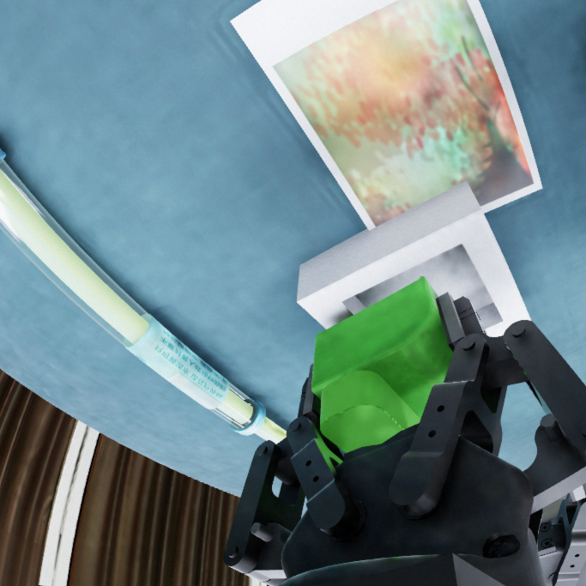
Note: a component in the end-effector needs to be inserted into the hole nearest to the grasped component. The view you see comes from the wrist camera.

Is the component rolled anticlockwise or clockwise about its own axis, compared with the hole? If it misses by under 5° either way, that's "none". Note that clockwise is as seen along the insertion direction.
none
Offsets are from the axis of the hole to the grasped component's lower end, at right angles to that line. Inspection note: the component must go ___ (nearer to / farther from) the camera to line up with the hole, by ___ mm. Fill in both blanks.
Nearer to, 7 mm
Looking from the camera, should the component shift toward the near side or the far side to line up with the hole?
Near side
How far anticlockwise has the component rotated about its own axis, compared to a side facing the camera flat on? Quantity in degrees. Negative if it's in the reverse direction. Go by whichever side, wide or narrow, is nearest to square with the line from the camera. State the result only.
23
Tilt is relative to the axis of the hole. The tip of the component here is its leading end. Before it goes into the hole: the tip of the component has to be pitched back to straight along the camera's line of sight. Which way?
Toward the lens
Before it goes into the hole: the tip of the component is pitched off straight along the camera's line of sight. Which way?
Away from the lens
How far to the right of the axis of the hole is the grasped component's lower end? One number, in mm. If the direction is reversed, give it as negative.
-18
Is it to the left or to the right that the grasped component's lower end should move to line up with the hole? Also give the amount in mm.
right, 18 mm
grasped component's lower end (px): (399, 347)
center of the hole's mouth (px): (428, 312)
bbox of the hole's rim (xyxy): [341, 243, 503, 364]
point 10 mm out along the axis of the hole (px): (431, 326)
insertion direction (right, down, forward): [-0.08, -0.69, 0.72]
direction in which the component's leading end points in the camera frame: [-0.06, -0.53, 0.84]
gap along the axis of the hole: 14 mm
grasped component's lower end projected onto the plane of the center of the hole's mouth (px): (396, 327)
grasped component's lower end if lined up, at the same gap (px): (432, 332)
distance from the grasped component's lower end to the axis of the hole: 20 mm
